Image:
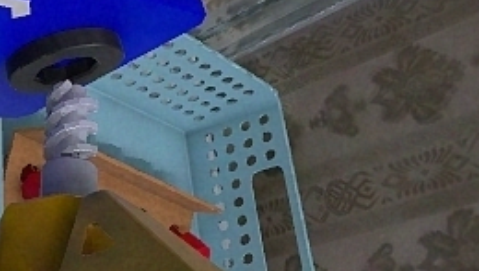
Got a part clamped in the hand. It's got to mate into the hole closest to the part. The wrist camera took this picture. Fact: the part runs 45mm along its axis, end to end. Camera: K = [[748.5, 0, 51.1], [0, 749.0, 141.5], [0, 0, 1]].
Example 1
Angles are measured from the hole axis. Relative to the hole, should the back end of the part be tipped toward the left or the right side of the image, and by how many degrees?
Toward the right side, 14 degrees

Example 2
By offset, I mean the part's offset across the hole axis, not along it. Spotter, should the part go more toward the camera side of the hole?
No

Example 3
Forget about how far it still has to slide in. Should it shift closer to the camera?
No

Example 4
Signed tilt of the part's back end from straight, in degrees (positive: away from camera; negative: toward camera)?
-17°

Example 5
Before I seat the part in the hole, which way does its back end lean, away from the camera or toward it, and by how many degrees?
Toward the camera, by 17 degrees.

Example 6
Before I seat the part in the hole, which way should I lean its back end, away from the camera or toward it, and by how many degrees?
Away from the camera, by 17 degrees.
